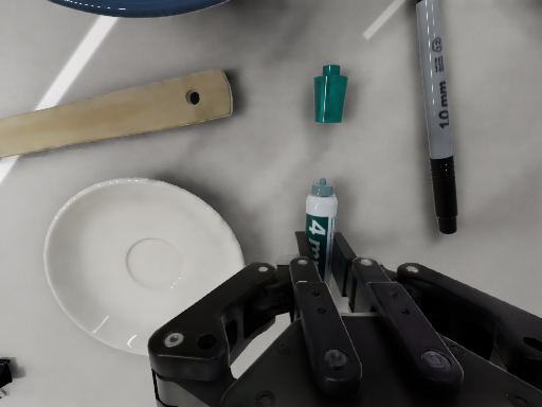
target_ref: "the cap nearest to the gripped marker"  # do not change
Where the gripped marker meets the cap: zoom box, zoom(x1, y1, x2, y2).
zoom(230, 80, 430, 280)
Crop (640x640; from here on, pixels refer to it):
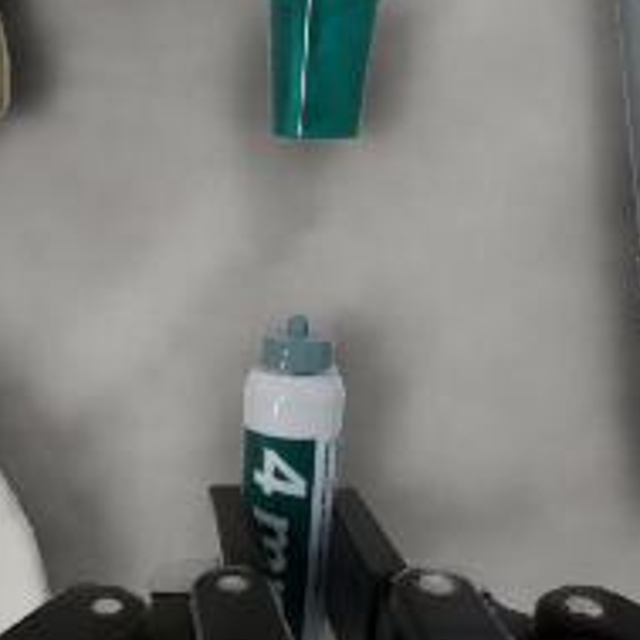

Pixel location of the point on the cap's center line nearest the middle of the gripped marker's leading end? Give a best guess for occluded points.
(304, 307)

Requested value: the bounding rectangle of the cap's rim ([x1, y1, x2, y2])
[275, 137, 354, 137]

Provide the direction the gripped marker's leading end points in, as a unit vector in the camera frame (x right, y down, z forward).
[0.01, -0.96, -0.27]

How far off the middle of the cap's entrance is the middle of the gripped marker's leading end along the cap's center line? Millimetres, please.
30 mm

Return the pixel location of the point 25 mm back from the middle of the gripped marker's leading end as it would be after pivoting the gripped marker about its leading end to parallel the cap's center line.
(290, 449)

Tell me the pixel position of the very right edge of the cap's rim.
(354, 137)

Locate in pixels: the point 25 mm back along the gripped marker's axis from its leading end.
(290, 449)

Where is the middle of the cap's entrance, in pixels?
(314, 137)

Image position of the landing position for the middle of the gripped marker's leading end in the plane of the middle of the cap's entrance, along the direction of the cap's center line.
(309, 137)

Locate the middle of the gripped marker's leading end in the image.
(298, 314)

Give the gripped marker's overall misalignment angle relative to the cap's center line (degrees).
1
